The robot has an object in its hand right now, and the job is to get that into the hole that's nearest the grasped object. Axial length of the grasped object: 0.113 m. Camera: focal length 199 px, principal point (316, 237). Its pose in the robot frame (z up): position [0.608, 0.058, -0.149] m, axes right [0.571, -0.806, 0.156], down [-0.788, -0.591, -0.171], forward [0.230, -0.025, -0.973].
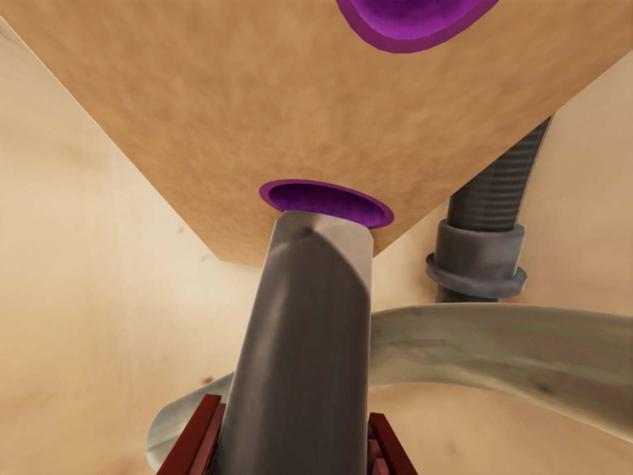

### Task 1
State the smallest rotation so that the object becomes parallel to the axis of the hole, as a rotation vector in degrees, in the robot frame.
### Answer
[-3, 7, 0]
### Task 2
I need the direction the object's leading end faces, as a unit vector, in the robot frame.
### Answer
[0.90, 0.42, -0.13]
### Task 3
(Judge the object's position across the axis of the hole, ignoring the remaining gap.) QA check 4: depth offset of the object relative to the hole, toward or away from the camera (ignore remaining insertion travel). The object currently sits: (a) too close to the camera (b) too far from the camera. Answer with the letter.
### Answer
b
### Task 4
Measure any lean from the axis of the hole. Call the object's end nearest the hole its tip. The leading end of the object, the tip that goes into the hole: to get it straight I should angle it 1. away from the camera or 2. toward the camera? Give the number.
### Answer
1
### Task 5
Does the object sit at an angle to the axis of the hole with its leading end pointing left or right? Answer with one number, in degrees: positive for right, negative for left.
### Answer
1.0
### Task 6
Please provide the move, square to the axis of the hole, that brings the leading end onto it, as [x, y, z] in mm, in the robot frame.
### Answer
[0.3, 1.0, 2.8]
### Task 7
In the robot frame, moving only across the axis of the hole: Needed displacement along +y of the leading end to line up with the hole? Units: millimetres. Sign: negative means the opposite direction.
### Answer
1.0
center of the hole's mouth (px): (327, 208)
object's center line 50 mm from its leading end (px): (298, 412)
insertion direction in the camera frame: [0.14, -0.89, 0.44]
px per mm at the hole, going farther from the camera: 1.9
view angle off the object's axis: 65.8 deg
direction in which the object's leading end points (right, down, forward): [0.15, -0.93, 0.32]
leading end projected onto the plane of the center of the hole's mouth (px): (328, 213)
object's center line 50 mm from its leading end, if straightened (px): (300, 426)
